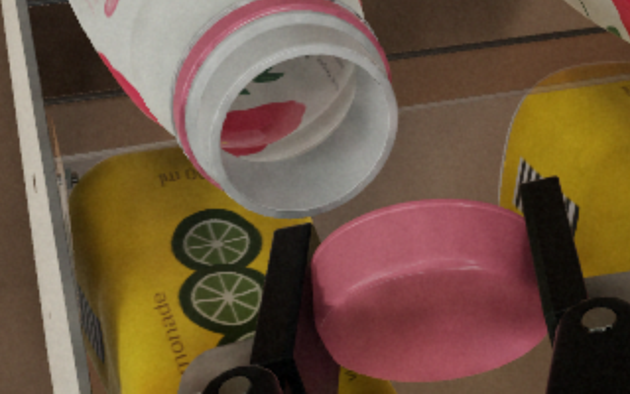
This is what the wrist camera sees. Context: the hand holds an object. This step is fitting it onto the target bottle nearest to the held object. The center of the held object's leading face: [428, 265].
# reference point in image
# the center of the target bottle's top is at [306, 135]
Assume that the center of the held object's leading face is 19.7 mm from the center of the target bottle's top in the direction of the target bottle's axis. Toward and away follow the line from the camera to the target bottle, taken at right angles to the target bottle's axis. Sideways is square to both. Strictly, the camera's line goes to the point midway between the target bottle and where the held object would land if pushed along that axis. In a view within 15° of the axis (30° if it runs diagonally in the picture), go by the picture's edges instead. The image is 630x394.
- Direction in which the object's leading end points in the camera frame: [-0.06, -0.76, 0.65]

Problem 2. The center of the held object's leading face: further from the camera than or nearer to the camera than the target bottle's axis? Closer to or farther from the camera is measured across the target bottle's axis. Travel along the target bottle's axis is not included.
Further

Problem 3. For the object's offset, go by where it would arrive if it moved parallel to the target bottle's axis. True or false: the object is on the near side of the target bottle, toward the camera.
False
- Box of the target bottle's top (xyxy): [209, 44, 399, 221]
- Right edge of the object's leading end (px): [543, 237]
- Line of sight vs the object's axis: 59.3 deg
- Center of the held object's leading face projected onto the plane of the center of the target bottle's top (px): [386, 205]
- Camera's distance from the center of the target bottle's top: 20.0 cm

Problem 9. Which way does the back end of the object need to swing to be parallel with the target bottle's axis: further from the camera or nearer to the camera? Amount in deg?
Nearer, 14.4 deg
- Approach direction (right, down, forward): [-0.32, -0.43, 0.85]
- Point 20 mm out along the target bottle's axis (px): [343, 194]
